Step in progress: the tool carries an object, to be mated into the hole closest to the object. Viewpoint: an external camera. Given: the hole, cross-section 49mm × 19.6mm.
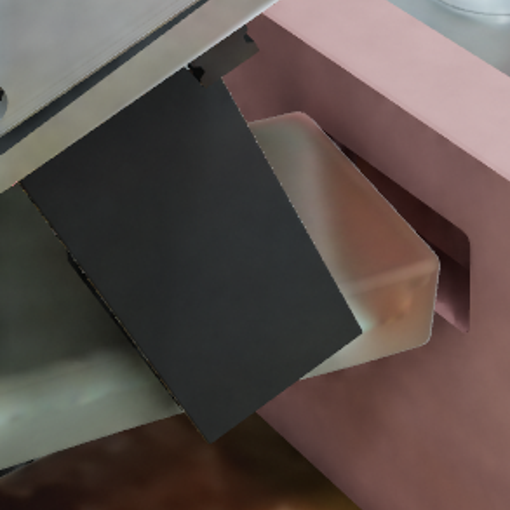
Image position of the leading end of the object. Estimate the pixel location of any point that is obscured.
[370, 222]
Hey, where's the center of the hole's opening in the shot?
[381, 221]
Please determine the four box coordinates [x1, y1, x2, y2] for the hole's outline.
[299, 112, 471, 337]
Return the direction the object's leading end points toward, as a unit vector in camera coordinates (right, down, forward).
[0.85, -0.25, 0.47]
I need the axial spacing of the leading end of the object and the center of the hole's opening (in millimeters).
2.2
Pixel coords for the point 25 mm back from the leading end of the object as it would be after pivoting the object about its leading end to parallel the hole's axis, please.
[244, 271]
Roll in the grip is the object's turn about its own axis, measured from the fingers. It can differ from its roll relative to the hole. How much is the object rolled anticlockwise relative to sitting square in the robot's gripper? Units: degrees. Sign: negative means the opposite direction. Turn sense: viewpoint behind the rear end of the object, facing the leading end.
-2.5
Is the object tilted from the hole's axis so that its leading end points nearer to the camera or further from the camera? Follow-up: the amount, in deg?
2.4° nearer
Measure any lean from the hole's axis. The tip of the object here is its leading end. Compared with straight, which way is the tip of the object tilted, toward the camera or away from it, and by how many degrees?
Toward the camera, 2.4°
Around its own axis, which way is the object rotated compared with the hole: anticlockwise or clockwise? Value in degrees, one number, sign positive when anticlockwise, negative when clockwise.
-7.1
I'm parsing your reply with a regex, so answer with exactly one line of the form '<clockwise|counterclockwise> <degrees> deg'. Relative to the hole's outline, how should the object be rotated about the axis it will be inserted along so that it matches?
counterclockwise 7.1 deg
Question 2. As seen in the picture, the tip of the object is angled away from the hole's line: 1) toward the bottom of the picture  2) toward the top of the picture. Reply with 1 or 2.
1
